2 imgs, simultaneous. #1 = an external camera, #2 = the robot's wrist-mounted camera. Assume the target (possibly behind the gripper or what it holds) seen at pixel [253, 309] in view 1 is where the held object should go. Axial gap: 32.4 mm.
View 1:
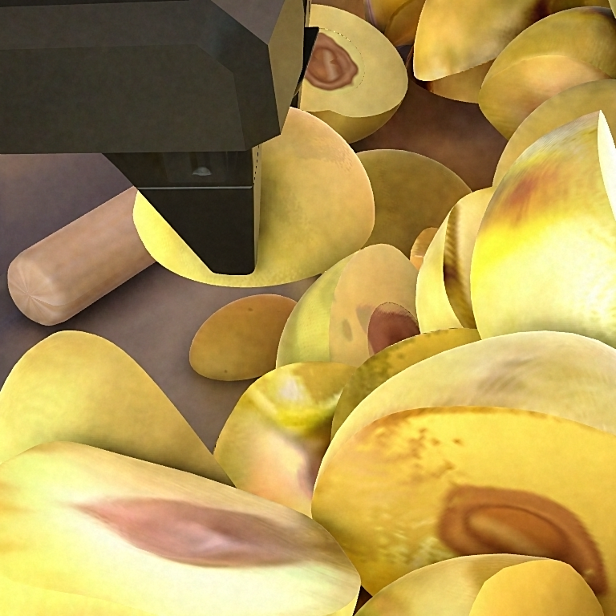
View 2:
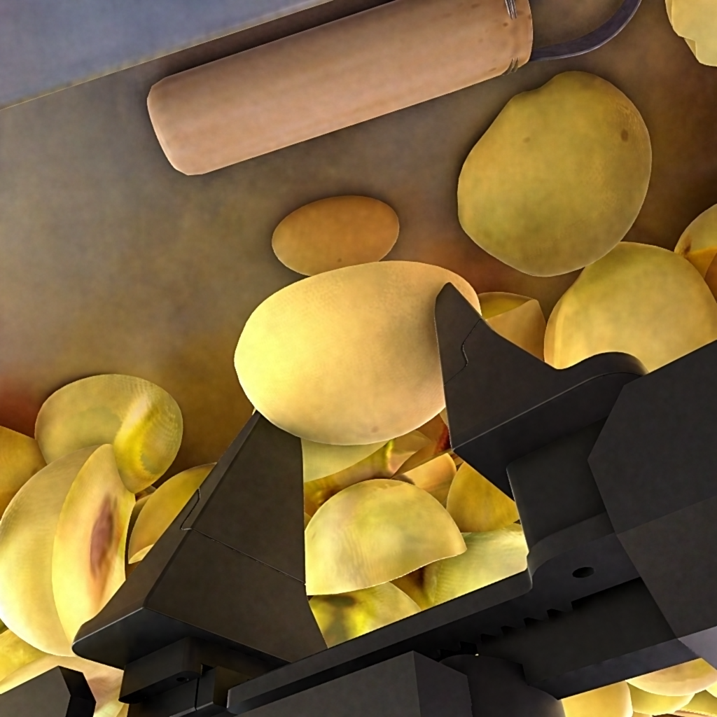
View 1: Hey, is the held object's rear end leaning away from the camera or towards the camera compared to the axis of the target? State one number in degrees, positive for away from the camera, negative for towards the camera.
-3.6
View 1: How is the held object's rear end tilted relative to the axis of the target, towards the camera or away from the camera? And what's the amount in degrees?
3.6° towards
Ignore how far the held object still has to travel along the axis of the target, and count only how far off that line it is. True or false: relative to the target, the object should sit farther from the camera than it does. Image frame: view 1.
True
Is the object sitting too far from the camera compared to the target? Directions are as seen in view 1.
No
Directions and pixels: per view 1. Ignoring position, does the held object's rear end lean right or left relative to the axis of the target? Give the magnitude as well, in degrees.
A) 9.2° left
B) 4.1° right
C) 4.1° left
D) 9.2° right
B
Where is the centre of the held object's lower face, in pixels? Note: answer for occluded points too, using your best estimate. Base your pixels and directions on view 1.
(256, 216)
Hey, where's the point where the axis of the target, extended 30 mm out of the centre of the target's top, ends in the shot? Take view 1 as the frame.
(255, 218)
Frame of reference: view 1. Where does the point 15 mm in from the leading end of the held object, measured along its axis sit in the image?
(261, 170)
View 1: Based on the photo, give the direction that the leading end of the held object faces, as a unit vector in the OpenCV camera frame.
[-0.11, 0.78, 0.61]
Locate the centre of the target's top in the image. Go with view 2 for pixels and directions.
(342, 259)
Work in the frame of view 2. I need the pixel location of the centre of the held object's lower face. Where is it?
(358, 339)
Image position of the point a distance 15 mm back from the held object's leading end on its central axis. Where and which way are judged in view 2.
(370, 382)
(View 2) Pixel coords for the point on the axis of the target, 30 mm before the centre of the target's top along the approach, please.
(363, 326)
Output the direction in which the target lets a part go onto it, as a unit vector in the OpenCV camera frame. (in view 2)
[-0.21, -0.73, 0.66]
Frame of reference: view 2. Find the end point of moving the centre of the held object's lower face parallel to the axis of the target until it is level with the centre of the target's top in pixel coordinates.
(337, 266)
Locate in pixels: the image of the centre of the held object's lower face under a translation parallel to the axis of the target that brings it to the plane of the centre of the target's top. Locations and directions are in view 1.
(254, 315)
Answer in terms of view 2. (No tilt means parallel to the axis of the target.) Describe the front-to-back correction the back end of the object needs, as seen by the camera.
Leaning toward the camera
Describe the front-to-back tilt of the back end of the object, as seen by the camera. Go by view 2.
Leaning away from the camera
